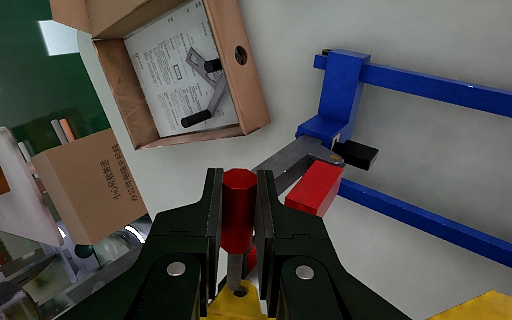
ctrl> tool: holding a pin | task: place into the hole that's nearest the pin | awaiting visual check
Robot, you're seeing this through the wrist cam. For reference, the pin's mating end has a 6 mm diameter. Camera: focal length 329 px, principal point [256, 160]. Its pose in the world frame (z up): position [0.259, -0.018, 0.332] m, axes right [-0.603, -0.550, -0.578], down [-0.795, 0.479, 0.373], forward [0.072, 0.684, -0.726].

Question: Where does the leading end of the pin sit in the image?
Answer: [233, 286]
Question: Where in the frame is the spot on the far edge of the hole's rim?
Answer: [240, 284]
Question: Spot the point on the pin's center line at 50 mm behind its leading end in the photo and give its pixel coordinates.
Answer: [238, 192]
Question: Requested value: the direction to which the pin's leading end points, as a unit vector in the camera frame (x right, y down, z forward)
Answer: [-0.07, 0.85, 0.53]
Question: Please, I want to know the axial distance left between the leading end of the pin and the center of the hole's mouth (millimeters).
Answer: 11 mm
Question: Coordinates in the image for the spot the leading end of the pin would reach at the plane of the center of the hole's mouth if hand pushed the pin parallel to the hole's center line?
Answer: [232, 304]
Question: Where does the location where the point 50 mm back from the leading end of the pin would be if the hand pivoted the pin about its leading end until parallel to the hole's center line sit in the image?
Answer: [240, 188]
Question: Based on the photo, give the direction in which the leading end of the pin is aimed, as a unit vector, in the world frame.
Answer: [-0.59, 0.80, -0.02]
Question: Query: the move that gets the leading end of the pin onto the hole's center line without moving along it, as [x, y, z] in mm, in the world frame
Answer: [1.2, 1.2, -7.9]
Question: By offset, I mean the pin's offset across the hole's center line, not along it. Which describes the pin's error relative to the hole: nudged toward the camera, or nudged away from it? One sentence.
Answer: It's nudged toward the camera.
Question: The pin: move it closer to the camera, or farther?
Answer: Farther
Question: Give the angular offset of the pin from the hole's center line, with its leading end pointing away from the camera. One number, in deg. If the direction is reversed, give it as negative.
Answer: 3
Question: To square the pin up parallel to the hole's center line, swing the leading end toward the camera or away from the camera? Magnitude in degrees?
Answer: toward, 3°
